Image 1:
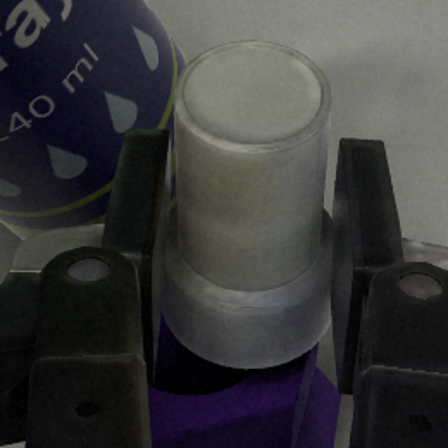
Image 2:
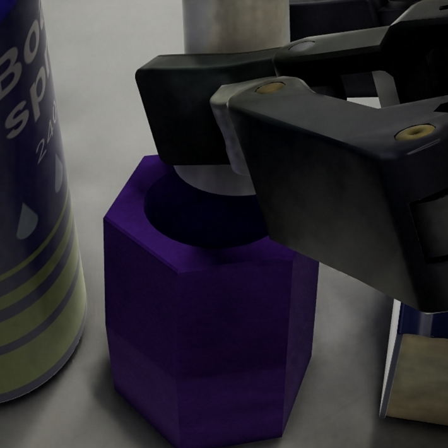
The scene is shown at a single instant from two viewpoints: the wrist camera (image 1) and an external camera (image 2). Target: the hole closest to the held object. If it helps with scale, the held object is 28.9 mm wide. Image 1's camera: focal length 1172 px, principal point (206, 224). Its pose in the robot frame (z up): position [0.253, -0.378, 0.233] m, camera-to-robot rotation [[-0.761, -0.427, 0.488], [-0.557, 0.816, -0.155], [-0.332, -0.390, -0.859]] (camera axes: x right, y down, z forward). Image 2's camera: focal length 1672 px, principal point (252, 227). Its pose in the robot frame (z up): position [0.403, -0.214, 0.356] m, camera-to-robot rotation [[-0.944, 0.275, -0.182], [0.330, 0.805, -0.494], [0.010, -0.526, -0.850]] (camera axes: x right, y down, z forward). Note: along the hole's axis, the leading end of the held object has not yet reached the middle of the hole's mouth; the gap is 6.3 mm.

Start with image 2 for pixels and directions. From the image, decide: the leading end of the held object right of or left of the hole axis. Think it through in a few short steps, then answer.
Leading end at (240, 159), hole at (215, 204)
Gap along the axis ≈ 6.3 mm
Pushed straight in, it lands at (239, 183)
Its miss has a component of 23.8 px right
Scale that way ≈ 4.69 px/mm
Offset = 23.8 / 4.69 = 5.1 mm
=> right
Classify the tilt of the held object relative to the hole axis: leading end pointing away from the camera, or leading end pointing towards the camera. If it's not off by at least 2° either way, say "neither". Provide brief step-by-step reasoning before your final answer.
If it were straight, the held object would be seen about 55° from end-on
It's seen about 58° from end-on
Its back end leans 58 - 55 = 3° away from the camera, so its leading end points towards the camera
=> towards
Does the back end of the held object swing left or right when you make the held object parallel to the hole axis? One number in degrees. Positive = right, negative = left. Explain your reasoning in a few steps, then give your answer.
Leading end at (240, 159)
30 mm back along its center line: (236, 34)
If it were straight, that would be at (245, 38)
The difference has a component of 9.3 px left
At about 4.94 px/mm, that's 9.3 / 4.94 = 1.9 mm
Its back end leans asin(1.9 / 30) = 4° that way, so its leading end points right
=> +4
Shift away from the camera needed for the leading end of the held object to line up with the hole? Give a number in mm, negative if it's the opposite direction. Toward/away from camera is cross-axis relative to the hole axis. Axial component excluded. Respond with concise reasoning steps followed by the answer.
Image 2: leading end at (240, 159), hole at (215, 204)
Image 1: leading end at (247, 296), hole at (192, 314)
Let g be the gap along the axis, d the offset away from image 2's camera, and s the offset to the right in image 2
s ≈ 5.1 mm
In image 2 it looks 9.6 mm out along the axis: 0.81 g + 0.59 d - 0.01 s = 9.6
In image 1 it looks 9.3 mm across the axis (right is positive): 0.87 d + 0.48 s = 9.3
Solving: g = 6.2 mm, d = 7.9 mm
=> -7.9
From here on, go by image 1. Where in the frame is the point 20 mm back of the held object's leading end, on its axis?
(249, 219)
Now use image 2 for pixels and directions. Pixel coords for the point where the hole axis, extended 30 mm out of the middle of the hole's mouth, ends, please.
(218, 84)
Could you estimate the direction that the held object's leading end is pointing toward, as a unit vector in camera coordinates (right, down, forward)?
[0.03, 0.82, 0.57]
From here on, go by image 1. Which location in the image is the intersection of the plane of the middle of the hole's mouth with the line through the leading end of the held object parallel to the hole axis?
(246, 315)
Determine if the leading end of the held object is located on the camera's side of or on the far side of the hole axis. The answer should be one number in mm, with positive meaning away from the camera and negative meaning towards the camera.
-0.3
